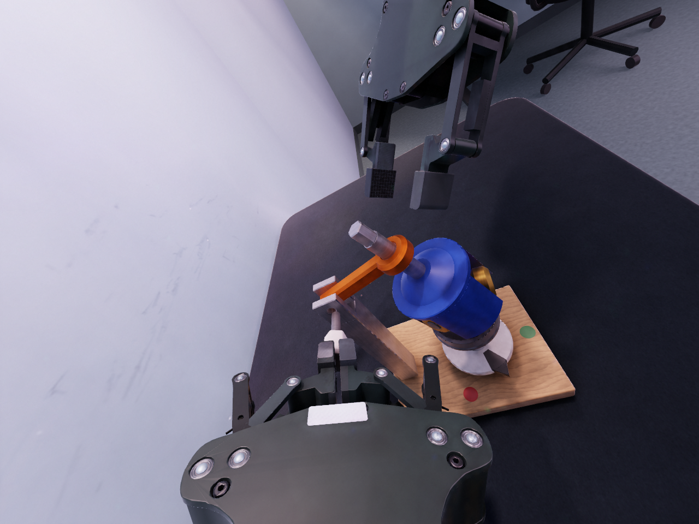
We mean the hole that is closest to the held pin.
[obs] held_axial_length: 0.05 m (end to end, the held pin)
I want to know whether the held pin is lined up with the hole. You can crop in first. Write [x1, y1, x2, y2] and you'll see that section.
[300, 280, 400, 380]
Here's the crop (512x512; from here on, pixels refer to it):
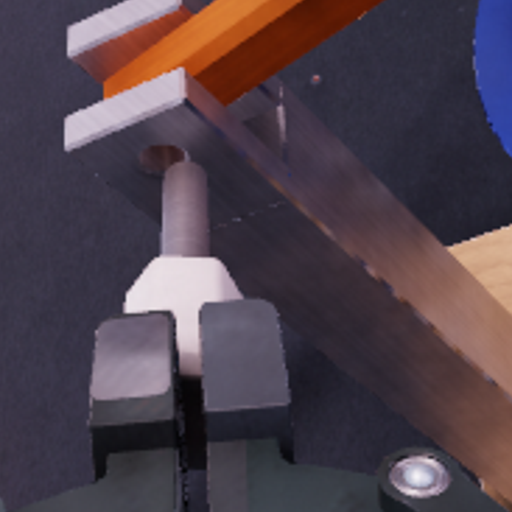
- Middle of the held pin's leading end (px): (185, 176)
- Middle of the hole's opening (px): (162, 159)
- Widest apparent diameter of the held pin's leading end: 43 px
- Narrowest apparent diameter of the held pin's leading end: 38 px
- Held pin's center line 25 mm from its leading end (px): (184, 283)
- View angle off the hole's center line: 56°
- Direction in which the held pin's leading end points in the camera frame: [-0.04, -0.34, 0.94]
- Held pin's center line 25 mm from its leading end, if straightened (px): (191, 344)

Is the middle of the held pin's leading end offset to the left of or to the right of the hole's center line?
Right

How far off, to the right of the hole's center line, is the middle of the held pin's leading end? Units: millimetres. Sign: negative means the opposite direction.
3.2

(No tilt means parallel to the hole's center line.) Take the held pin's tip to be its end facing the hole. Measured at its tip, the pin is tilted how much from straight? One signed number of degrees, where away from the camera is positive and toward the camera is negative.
+26°

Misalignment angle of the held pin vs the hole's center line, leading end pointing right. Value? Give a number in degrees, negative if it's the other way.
1
